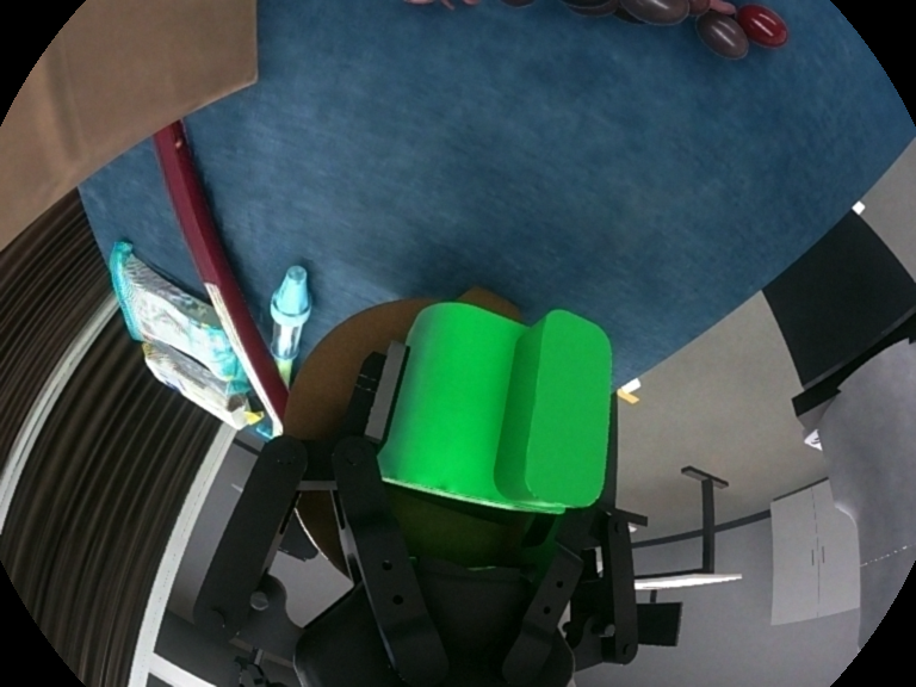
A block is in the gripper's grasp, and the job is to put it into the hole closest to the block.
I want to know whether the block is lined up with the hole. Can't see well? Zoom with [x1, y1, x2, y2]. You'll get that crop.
[220, 250, 600, 630]
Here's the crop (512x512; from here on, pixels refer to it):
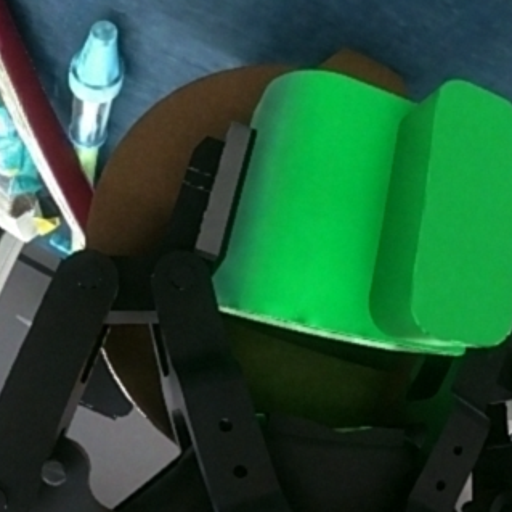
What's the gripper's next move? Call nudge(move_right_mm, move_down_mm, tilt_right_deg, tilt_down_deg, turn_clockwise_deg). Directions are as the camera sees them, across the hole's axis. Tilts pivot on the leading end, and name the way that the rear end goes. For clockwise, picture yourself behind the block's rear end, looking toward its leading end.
nudge(5.2, 4.5, 5, -10, 6)
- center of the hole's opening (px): (328, 255)
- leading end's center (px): (323, 232)
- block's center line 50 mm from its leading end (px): (402, 192)
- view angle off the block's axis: 22 degrees
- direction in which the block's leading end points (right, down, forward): [-0.33, 0.37, 0.87]
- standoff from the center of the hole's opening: 7 mm
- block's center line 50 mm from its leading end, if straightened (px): (416, 159)
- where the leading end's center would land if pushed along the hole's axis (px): (313, 239)
